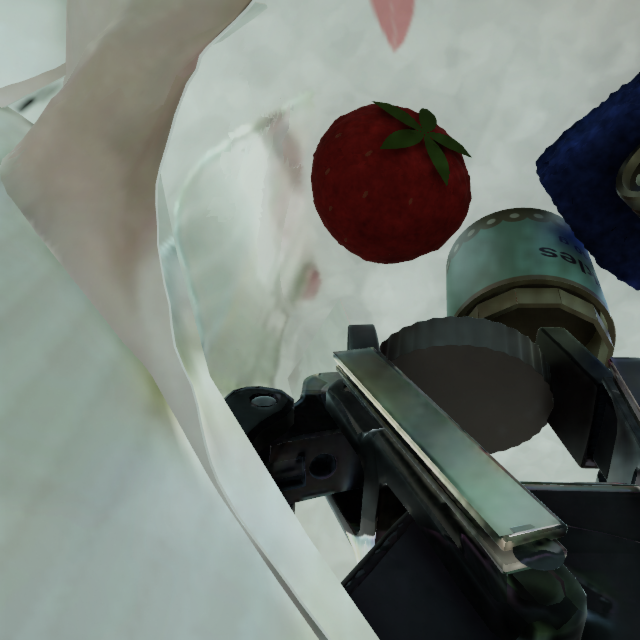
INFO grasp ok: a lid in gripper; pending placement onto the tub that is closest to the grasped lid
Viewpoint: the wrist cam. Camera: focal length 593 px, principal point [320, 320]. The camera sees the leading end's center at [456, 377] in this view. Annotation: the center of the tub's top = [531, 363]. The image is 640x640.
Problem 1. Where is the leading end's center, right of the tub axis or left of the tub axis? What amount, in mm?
Left, 20 mm
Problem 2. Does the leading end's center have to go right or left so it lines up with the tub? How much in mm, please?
Right, 20 mm
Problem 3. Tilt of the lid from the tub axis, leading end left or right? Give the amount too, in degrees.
Right, 2 degrees
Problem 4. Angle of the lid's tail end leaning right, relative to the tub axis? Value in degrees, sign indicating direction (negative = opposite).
-2
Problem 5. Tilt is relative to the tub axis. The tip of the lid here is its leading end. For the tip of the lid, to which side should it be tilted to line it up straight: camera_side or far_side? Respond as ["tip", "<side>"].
["tip", "far_side"]
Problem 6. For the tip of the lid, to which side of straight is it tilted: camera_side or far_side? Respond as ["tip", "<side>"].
["tip", "camera_side"]
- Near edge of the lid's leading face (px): [446, 315]
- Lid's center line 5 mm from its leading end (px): [456, 392]
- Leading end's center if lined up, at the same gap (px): [535, 382]
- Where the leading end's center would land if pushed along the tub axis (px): [456, 358]
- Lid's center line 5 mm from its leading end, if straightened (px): [457, 390]
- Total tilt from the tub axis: 7 degrees
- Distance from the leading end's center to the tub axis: 21 mm
